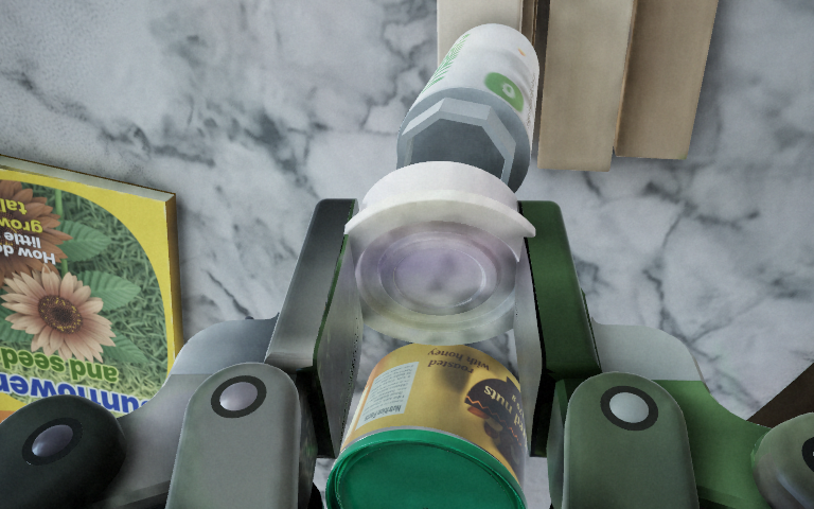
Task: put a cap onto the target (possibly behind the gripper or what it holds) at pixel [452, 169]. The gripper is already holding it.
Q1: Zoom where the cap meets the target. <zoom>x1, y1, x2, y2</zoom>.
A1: <zoom>280, 70, 630, 420</zoom>
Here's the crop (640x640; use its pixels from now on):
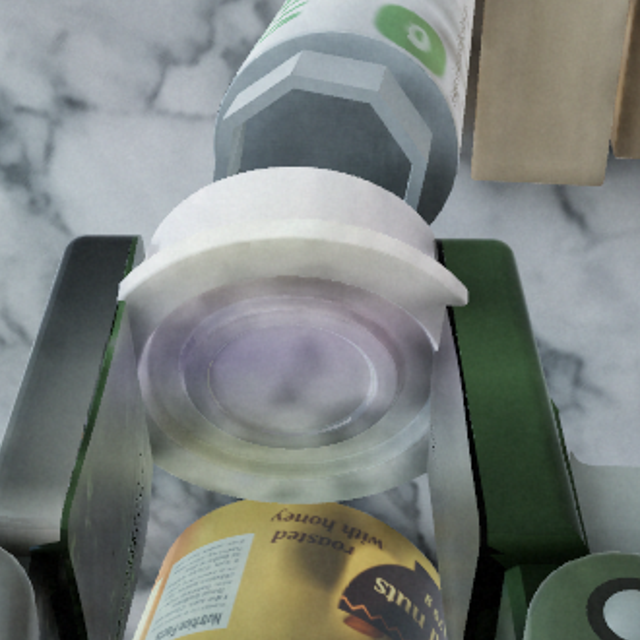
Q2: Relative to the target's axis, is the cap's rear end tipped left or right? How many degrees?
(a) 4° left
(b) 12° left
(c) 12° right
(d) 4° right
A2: c
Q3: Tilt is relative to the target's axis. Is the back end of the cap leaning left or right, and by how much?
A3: Right, 12°
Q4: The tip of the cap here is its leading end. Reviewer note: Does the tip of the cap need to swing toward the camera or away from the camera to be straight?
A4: The tip needs to swing 14° away from the camera.
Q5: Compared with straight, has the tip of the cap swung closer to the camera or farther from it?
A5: closer
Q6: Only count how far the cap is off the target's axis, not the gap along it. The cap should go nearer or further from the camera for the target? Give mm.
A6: Nearer, 3 mm.
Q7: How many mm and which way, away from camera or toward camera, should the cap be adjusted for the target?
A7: 3 mm toward the camera.
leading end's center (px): (293,284)
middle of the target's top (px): (315,181)
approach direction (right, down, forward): [0.20, -0.48, 0.85]
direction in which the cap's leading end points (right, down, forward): [0.06, -0.72, 0.69]
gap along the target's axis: 18 mm
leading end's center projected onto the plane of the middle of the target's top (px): (320,208)
